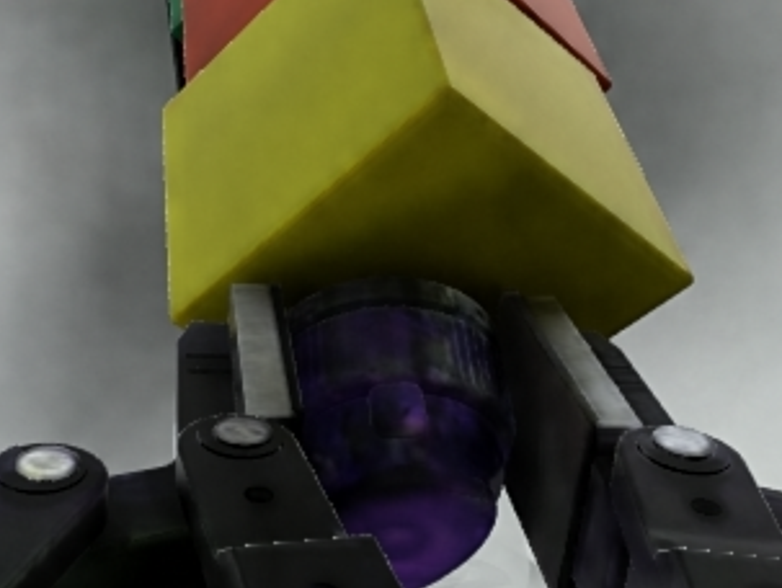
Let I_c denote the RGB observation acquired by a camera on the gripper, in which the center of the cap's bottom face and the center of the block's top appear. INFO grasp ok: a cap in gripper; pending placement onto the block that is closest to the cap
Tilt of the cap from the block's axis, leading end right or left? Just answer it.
Right
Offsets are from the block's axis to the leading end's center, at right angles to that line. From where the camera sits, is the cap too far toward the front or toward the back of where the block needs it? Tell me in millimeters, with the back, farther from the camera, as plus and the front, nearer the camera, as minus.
+6 mm
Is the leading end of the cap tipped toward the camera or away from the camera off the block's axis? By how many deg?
Toward, 1°
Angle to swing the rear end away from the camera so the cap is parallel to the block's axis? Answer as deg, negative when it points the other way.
-1
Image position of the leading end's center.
(379, 358)
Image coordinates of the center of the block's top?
(432, 304)
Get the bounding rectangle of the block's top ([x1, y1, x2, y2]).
[166, 84, 700, 470]
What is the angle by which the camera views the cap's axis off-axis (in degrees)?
49°
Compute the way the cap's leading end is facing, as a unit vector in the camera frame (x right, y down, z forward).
[0.01, -0.69, 0.73]
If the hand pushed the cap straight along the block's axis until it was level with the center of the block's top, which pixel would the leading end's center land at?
(376, 347)
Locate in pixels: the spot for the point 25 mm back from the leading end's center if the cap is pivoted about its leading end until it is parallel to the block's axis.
(410, 510)
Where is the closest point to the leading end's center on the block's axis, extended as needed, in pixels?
(434, 315)
